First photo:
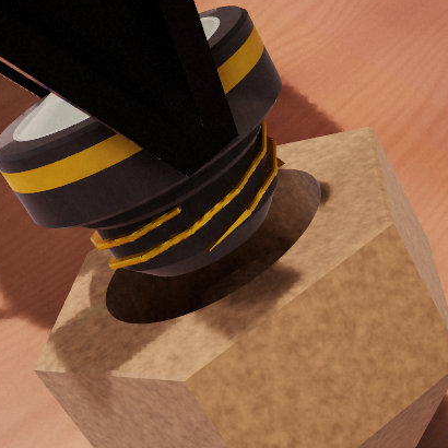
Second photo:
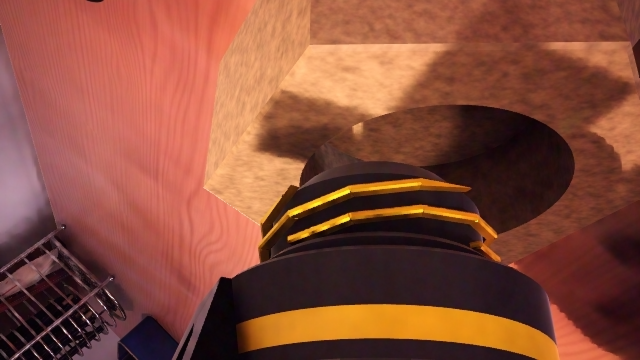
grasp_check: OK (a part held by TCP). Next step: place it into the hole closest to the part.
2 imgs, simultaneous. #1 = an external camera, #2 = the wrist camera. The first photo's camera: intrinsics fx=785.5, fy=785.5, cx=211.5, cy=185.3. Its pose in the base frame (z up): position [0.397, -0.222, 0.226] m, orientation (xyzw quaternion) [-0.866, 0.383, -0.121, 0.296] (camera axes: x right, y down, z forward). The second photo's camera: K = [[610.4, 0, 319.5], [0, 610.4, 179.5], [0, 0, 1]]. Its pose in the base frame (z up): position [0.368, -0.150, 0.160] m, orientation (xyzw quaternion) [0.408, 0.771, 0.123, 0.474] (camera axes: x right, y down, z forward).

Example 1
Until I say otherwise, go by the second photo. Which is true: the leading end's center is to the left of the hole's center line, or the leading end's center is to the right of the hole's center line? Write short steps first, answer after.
Leading end at (374, 202), hole at (432, 188)
Gap along the axis ≈ 8.5 mm
Pushed straight in, it lands at (372, 161)
Its miss has a component of 57.7 px to the left
Scale that way ≈ 5.29 px/mm
Offset = 57.7 / 5.29 = 10.9 mm
So: left
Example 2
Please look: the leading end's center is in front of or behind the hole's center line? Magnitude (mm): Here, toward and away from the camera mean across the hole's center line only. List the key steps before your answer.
The second photo: leading end at (374, 202), hole at (432, 188)
The first photo: leading end at (206, 232), hole at (210, 240)
Let g be the gap along the axis, d the offset away from the second photo's camera, and s the offset to the right in the second photo
s ≈ -10.9 mm
In the second photo it looks 1.3 mm out along the axis: 0.86 g + 0.51 d + 0.03 s = 1.3
In the first photo it looks 0.3 mm across the axis (right is positive): 0.68 d - 0.73 s = 0.3
Solving: g = 8.6 mm, d = -11.3 mm
So: in front, 11.3 mm
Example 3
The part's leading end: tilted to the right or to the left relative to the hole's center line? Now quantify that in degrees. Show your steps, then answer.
Leading end at (374, 202)
20 mm back along its center line: (377, 311)
If it were straight, that would be at (379, 311)
The difference has a component of 2.3 px to the left
At about 6.27 px/mm, that's 2.3 / 6.27 = 0.4 mm
Its tail end leans asin(0.4 / 20) = 1° that way, so its leading end points to the right
So: right, 1 degree
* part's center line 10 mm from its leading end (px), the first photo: (182, 190)
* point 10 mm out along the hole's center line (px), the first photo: (187, 203)
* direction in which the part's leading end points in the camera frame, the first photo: [0.46, 0.82, 0.35]
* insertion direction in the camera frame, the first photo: [0.48, 0.81, 0.34]
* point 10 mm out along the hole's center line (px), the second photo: (437, 234)
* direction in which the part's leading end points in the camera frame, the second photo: [0.03, -0.86, 0.51]
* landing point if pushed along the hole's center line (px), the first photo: (227, 266)
